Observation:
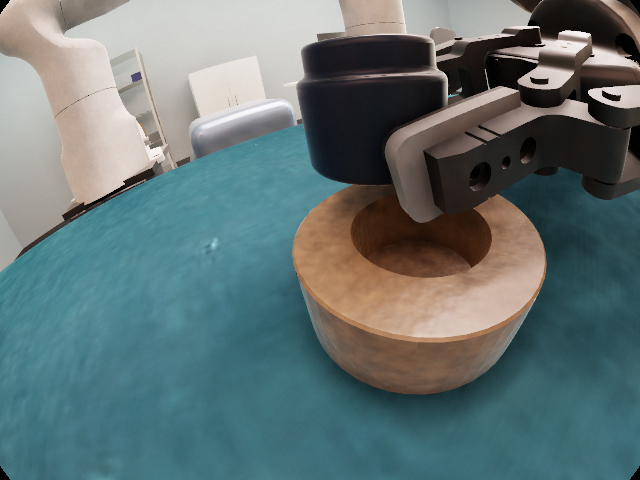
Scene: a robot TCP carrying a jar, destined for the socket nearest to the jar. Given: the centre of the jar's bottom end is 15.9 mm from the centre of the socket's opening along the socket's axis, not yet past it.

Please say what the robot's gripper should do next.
Move the jar 12 mm right and 12 mm closer to the camera. Then guide it straight in.
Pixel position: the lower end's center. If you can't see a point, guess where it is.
(378, 158)
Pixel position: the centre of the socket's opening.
(421, 226)
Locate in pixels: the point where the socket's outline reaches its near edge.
(426, 277)
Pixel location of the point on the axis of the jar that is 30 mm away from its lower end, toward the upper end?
(368, 56)
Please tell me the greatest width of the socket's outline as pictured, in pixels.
142 px
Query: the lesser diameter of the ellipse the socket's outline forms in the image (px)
85 px
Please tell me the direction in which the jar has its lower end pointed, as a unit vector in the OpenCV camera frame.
[0.15, 0.78, 0.60]
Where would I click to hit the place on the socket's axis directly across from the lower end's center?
(423, 174)
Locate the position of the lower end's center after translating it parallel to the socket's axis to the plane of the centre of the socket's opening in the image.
(381, 204)
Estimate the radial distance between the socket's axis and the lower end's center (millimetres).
17 mm
